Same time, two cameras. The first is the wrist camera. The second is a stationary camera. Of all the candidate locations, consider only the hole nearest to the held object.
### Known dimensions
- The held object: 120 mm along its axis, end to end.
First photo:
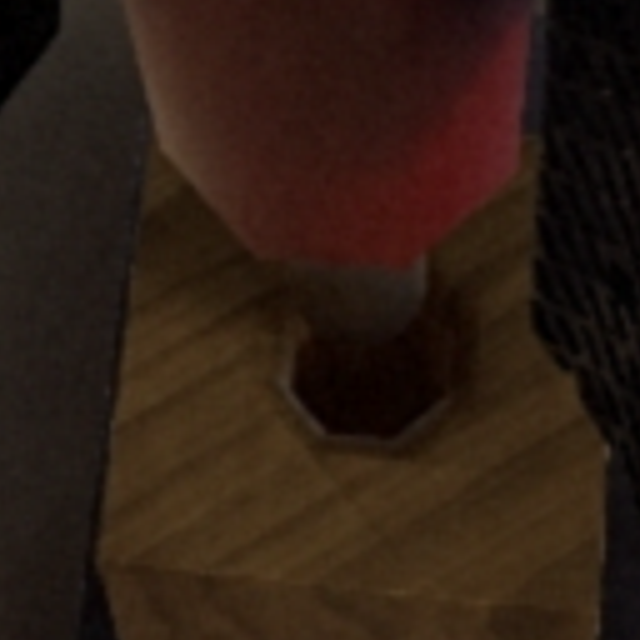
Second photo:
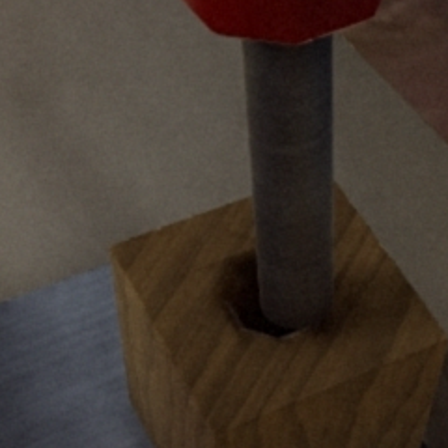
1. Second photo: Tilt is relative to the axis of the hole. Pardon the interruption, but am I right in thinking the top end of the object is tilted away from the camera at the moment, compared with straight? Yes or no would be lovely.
Yes
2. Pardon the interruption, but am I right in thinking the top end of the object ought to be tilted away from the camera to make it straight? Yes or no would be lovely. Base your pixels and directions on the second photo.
No
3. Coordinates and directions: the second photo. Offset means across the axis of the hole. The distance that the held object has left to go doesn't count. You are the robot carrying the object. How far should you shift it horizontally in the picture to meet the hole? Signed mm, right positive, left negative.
-3 mm
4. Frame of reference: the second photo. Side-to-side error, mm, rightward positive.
3 mm
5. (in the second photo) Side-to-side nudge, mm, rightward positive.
-3 mm
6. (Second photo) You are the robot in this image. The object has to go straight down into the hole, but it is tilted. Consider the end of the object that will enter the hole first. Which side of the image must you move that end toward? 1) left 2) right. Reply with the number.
1
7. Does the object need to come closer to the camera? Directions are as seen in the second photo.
No.
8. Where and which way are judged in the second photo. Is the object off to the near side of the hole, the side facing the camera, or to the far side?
near
